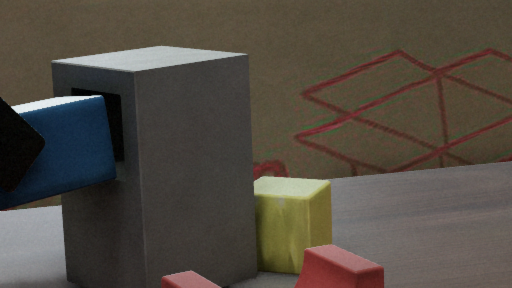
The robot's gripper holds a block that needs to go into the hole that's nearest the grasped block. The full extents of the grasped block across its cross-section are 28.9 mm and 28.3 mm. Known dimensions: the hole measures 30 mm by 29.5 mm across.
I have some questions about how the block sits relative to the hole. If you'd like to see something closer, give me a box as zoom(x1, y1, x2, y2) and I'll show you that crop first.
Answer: zoom(0, 60, 190, 250)
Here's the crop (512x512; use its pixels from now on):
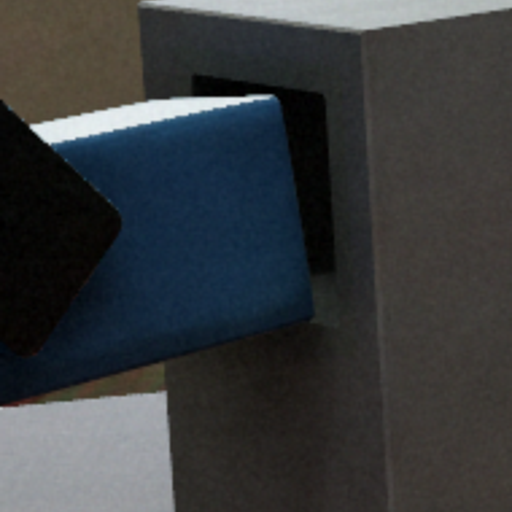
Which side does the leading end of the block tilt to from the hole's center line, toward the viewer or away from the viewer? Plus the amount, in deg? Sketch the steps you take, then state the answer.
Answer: Leading end at (237, 207)
10 mm back along its center line: (173, 222)
If it were straight, that would be at (171, 219)
The difference has a component of 0.5 px toward the viewer
At about 4.3 px/mm, that's 0.5 / 4.3 = 0.1 mm
Its tail end leans asin(0.1 / 10) = 1° that way, so its leading end points away from the viewer
Answer: 1° away
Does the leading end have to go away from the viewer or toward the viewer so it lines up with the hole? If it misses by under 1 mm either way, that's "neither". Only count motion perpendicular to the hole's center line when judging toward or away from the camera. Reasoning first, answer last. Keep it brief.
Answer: Leading end at (237, 207), hole at (264, 198)
Gap along the axis ≈ 3.9 mm
Pushed straight in, it lands at (262, 202)
Its miss has a component of 1.9 px away from the viewer
Scale that way ≈ 4.37 px/mm
Offset = 1.9 / 4.37 = 0.4 mm
Answer: neither
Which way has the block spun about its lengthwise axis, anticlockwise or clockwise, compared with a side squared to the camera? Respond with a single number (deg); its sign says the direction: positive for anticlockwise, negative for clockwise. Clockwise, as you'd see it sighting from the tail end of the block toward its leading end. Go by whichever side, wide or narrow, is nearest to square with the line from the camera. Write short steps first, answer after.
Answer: Across its leading end, its midline runs from (219, 96) to (256, 316)
Square to the camera, that would run from (210, 97) to (265, 316)
So it's rolled about 8° clockwise
Answer: -8
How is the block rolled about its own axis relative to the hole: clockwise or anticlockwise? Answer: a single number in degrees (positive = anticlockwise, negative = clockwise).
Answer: 6
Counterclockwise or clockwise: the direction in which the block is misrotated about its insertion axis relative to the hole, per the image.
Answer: counterclockwise
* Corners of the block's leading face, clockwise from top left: (157, 98), (284, 93), (321, 319), (193, 314)
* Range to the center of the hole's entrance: 43.7 cm
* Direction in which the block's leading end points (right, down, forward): [0.72, -0.20, 0.66]
